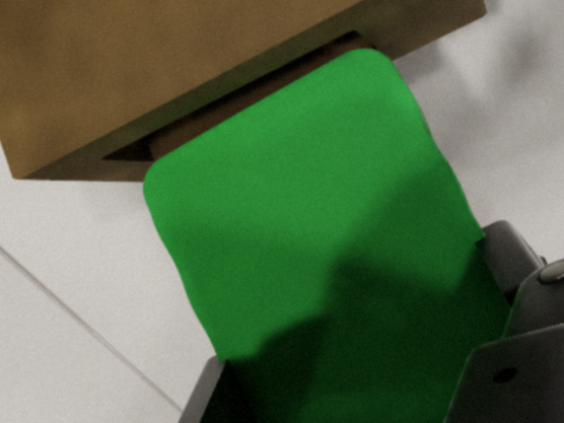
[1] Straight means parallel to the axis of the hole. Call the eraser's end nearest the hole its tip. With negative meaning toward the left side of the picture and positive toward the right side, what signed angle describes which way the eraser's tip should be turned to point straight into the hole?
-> +4°
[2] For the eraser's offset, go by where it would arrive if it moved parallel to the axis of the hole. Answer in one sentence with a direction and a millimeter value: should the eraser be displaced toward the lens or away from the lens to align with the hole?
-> It should be displaced 3 mm toward the lens.
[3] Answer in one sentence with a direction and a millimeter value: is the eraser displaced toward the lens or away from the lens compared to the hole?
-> It is displaced 3 mm away from the lens.
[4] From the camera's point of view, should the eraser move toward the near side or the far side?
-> Toward the near side.
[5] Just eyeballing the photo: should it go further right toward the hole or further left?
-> It should go further left.
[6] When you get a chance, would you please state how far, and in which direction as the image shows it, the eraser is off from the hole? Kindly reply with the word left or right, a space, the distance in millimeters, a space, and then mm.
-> right 3 mm
